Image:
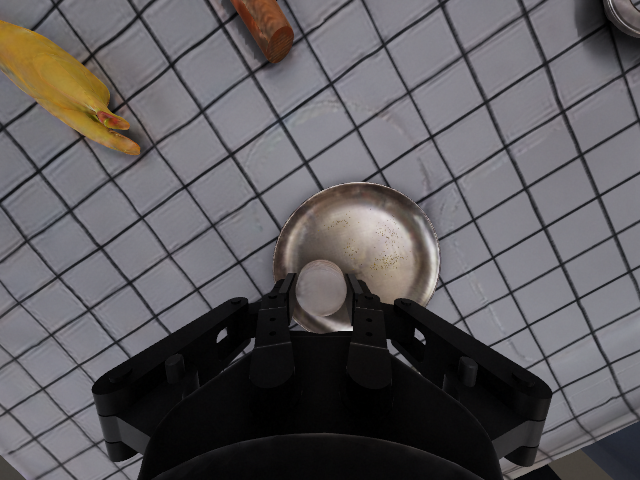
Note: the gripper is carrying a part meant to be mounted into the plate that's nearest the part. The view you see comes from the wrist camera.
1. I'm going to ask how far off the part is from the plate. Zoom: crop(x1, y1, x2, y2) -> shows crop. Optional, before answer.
crop(60, 30, 410, 380)
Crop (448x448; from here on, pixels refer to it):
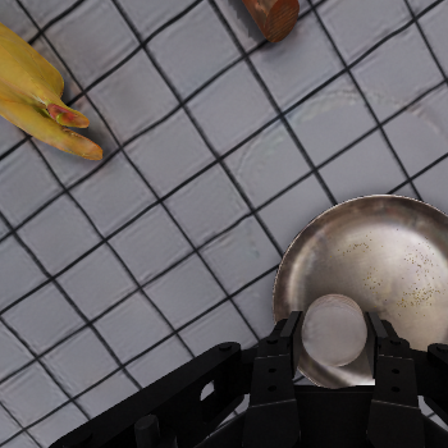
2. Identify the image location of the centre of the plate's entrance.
(381, 305)
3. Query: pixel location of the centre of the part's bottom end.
(334, 323)
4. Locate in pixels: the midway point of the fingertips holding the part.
(333, 330)
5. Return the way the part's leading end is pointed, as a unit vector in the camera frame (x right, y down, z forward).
[0.01, -0.19, 0.98]
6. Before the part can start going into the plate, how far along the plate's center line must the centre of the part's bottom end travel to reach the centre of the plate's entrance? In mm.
3 mm
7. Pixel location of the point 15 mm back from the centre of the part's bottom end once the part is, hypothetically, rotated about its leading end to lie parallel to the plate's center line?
(334, 332)
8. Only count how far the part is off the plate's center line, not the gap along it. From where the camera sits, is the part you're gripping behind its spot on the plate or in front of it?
Behind
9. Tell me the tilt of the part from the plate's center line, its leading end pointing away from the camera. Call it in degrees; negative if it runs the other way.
-2.2
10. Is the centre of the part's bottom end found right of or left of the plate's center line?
left
